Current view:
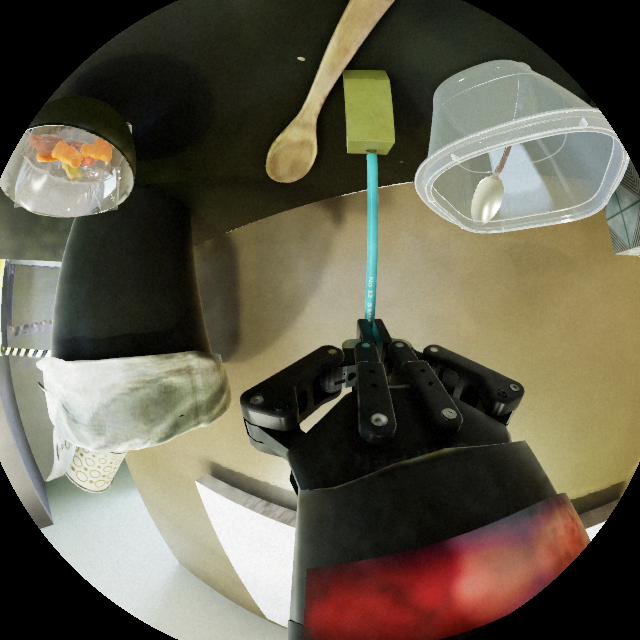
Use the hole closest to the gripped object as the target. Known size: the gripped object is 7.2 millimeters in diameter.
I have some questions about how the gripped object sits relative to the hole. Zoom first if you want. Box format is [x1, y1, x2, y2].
[320, 120, 420, 220]
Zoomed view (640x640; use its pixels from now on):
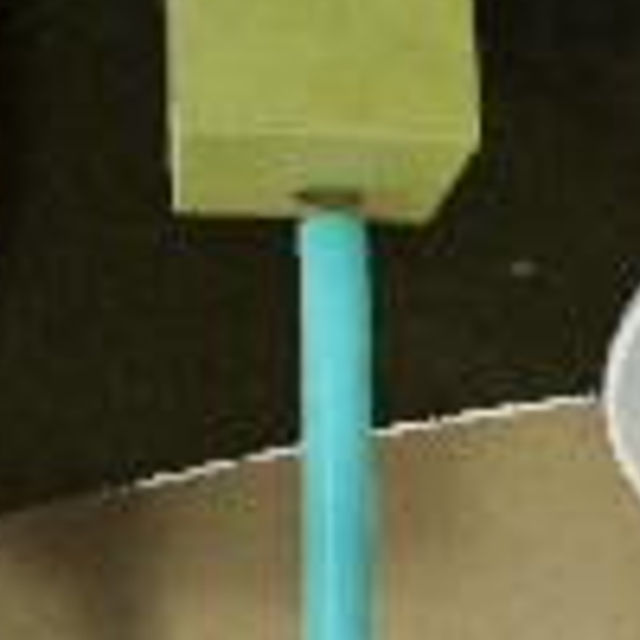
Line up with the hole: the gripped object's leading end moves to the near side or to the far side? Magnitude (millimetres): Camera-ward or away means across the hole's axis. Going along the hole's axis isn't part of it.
Hard to tell from this view: probably between 7.0 mm to the near side and 4.0 mm to the far side. I'd look again from closer, or from another side.
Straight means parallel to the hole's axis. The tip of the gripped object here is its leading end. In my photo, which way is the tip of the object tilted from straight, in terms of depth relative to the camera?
Away from the camera
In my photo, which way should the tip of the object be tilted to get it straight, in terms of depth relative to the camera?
Toward the camera
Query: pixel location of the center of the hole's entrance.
(329, 196)
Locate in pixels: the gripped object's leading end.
(331, 221)
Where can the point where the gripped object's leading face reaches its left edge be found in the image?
(298, 220)
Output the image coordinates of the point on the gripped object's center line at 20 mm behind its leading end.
(336, 382)
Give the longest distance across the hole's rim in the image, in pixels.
71
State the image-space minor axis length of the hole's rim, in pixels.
19
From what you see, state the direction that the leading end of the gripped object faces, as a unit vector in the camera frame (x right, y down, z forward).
[0.01, -0.97, -0.25]
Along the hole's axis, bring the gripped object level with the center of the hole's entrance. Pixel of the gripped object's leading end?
(330, 190)
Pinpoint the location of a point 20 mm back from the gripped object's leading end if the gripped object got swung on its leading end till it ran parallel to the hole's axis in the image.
(336, 389)
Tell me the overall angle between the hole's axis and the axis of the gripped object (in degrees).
9.0
